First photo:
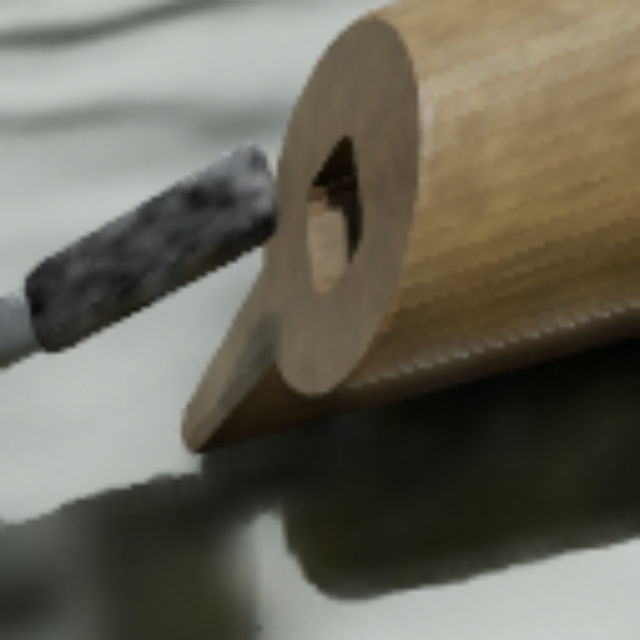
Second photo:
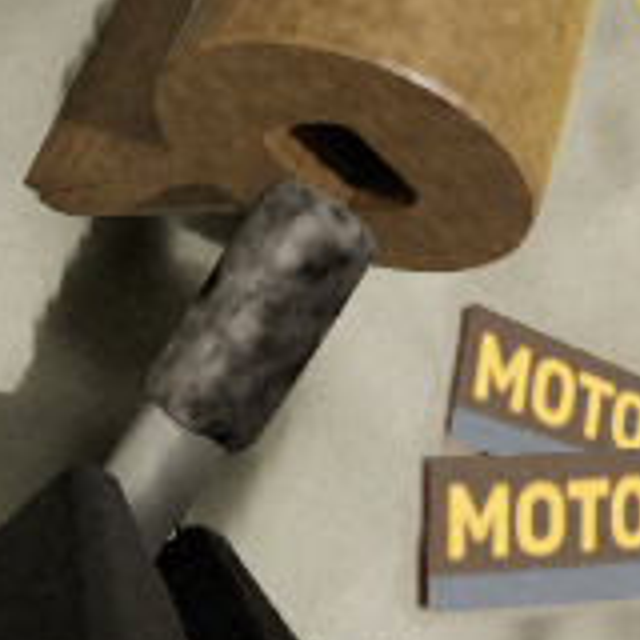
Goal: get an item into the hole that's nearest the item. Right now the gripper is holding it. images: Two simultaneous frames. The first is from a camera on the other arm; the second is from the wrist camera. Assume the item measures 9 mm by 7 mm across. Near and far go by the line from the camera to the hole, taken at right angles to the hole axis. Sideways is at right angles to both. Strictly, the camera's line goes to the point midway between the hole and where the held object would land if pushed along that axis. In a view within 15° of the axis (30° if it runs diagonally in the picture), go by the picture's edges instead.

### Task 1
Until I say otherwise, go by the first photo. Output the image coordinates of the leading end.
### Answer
(273, 184)
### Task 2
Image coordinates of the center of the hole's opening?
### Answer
(333, 217)
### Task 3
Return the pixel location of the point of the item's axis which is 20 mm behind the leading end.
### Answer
(29, 320)
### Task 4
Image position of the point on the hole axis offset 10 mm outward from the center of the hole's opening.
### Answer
(205, 260)
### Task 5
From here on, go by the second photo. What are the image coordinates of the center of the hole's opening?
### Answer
(339, 169)
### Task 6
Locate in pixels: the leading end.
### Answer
(332, 203)
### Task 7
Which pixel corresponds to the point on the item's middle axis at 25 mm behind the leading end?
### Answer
(149, 483)
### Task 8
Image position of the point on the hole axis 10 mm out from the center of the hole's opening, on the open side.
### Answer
(297, 276)
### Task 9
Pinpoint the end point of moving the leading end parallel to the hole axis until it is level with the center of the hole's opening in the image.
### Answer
(356, 141)
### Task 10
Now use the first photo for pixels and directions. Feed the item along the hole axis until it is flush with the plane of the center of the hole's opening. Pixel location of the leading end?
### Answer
(349, 157)
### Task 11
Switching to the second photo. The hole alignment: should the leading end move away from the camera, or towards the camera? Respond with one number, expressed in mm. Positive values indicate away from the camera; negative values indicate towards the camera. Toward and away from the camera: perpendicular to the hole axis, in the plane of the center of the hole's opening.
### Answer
5.3
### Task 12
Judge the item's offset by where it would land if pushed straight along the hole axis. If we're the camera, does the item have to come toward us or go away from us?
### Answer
away from us
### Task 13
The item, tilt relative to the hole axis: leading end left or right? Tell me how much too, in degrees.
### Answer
Right, 11°
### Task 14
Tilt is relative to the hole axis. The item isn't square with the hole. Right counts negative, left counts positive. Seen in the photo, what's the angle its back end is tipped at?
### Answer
11°
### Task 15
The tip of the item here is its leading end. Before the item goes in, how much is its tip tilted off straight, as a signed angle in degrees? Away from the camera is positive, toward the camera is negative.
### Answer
-20°
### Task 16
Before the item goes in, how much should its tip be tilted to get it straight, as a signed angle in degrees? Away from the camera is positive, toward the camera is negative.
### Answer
+20°
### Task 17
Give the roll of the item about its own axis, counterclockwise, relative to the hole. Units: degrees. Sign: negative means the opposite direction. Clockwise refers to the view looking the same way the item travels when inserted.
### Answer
-2
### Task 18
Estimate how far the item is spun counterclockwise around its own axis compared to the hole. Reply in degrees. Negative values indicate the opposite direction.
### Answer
-2
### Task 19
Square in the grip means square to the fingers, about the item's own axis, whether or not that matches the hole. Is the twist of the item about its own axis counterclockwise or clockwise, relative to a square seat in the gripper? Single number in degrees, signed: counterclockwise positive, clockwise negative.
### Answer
-14
